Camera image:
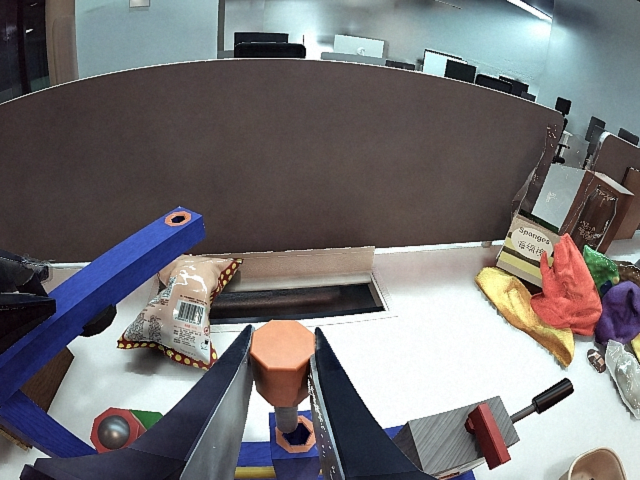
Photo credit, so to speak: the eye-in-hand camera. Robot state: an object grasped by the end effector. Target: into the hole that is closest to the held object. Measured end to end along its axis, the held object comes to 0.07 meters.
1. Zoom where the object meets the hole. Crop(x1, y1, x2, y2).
crop(250, 380, 350, 480)
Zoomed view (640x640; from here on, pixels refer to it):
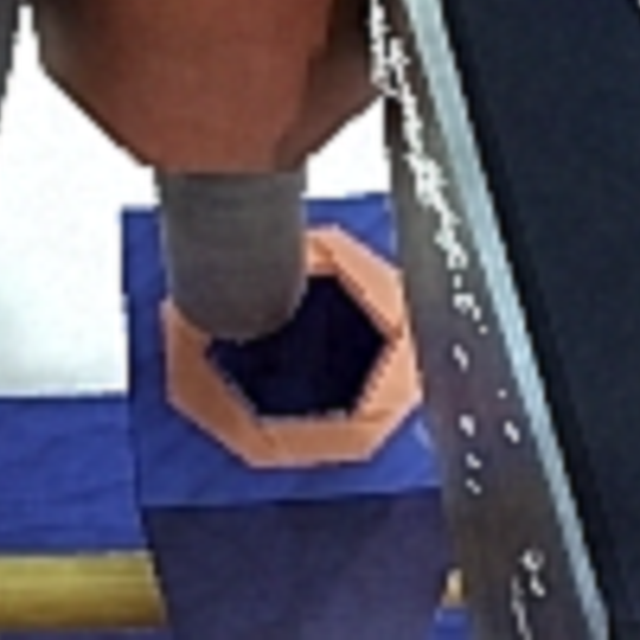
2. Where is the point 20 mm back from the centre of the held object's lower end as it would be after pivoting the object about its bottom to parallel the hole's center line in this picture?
(233, 207)
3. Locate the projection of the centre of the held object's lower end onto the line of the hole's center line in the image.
(298, 328)
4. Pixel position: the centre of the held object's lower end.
(237, 304)
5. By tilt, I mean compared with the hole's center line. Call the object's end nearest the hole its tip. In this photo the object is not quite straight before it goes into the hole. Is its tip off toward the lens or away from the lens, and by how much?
Toward the lens, 2°
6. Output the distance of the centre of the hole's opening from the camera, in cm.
16.0 cm
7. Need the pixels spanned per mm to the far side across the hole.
11.7
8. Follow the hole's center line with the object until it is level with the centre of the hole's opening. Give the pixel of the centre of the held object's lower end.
(238, 320)
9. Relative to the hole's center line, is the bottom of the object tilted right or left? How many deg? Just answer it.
1 degree right
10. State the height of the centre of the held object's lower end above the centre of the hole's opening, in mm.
4.0
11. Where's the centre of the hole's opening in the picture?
(297, 344)
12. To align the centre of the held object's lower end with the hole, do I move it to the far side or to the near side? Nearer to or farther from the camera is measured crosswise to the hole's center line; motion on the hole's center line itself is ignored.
Near side
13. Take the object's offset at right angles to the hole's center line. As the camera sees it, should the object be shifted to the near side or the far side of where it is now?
the near side
